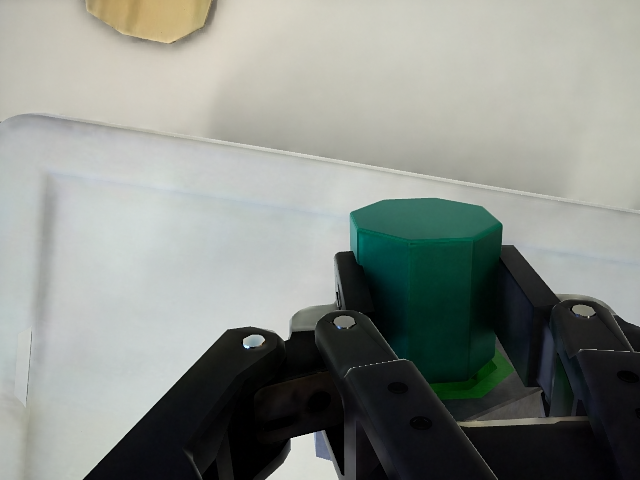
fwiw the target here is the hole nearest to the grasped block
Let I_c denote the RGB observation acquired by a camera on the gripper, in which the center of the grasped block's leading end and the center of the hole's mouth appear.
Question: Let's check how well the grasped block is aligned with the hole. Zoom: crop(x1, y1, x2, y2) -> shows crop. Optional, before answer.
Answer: crop(270, 170, 540, 440)
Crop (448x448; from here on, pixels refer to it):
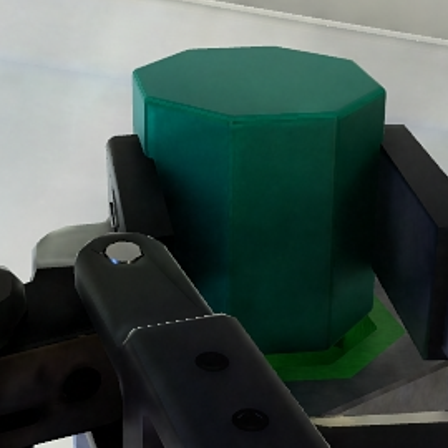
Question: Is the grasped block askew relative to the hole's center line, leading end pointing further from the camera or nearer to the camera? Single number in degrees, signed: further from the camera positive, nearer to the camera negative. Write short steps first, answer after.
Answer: Leading end at (249, 297)
30 mm back along its center line: (253, 135)
If it were straight, that would be at (255, 129)
The difference has a component of 4.4 px nearer to the camera
At about 1.62 px/mm, that's 4.4 / 1.62 = 2.7 mm
Its tail end leans asin(2.7 / 30) = 5° that way, so its leading end points further from the camera
Answer: 5
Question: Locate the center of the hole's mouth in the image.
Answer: (248, 311)
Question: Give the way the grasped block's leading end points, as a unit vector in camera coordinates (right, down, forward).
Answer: [0.03, 0.94, 0.34]
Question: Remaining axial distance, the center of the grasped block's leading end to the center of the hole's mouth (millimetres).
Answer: 1.9 mm
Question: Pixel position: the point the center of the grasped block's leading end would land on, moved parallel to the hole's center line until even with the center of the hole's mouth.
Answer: (249, 307)
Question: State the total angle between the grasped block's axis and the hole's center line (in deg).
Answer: 5°
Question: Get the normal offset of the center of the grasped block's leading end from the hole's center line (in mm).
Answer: 1.7 mm
